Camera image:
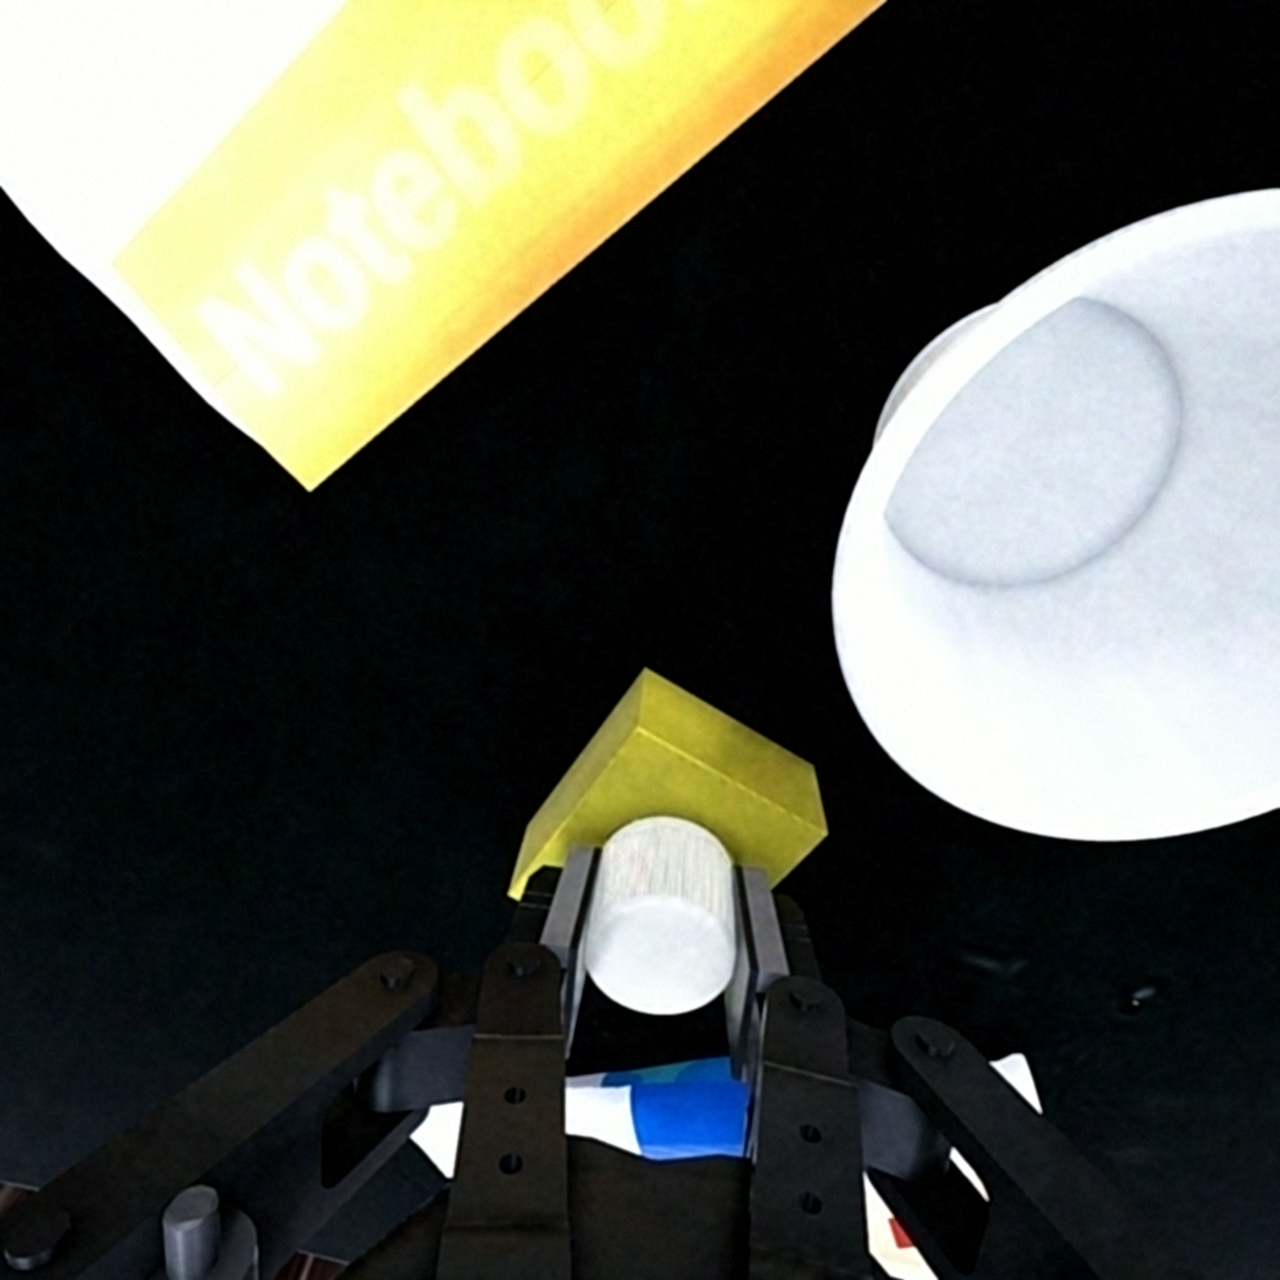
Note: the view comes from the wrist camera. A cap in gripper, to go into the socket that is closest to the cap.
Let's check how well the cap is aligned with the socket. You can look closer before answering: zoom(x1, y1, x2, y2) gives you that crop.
zoom(530, 760, 800, 1030)
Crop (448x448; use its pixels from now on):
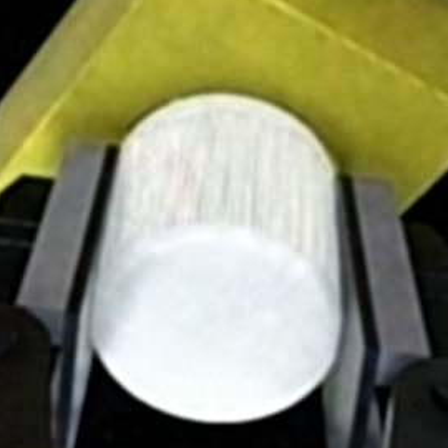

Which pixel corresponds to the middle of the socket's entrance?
(223, 184)

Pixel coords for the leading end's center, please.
(223, 186)

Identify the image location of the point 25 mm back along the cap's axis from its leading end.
(213, 330)

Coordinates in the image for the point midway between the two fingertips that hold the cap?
(218, 251)

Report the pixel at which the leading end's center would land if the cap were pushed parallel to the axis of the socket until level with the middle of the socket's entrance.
(224, 172)

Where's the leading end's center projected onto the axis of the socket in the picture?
(222, 198)

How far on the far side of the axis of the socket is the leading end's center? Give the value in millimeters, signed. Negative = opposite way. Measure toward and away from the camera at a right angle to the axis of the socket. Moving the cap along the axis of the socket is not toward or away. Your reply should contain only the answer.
-2.1

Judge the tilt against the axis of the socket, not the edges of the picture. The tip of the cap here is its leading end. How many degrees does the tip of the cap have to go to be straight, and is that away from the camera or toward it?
5.5°, toward the camera

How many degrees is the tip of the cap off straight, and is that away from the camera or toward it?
5.5°, away from the camera
